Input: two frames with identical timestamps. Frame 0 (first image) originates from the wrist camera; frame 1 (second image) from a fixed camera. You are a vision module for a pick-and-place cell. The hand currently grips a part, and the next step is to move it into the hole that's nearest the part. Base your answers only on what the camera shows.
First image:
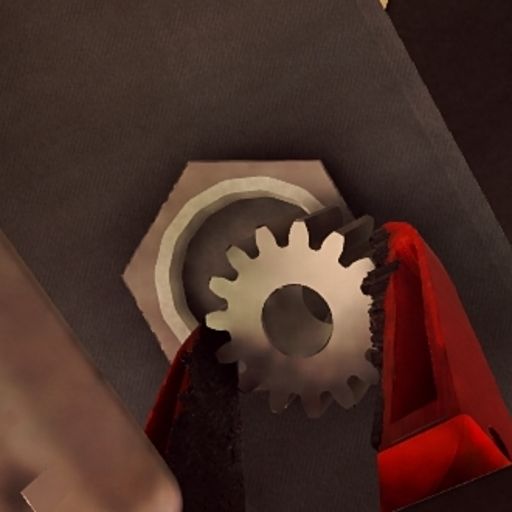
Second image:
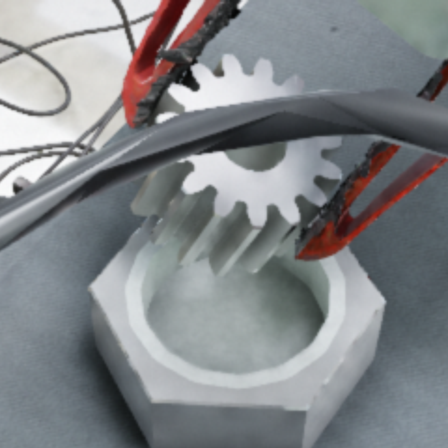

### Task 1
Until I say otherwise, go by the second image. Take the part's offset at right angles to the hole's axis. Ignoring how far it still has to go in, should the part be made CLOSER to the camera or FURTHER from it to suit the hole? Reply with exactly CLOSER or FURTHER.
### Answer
CLOSER
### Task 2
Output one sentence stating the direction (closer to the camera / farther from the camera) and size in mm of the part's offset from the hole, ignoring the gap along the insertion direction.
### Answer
The part is 20.1 mm farther from the camera.
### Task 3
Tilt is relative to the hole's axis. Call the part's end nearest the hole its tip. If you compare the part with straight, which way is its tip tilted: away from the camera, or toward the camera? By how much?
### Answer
Away from the camera, 9 degrees
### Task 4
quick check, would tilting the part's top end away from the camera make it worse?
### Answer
no
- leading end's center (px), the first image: (332, 293)
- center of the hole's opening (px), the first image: (253, 274)
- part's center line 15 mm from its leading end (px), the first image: (312, 308)
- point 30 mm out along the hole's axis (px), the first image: (236, 273)
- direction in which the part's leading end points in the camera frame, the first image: [0.27, -0.13, 0.95]
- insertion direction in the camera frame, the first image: [-0.01, 0.09, 1.00]
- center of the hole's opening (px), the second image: (235, 293)
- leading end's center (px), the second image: (214, 193)
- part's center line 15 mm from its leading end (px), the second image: (236, 161)
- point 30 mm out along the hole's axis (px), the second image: (237, 213)
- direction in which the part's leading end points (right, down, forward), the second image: [-0.24, 0.34, 0.91]
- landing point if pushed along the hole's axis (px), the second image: (214, 222)
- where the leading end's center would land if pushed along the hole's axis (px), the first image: (332, 292)
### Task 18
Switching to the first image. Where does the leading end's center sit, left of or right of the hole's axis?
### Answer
right
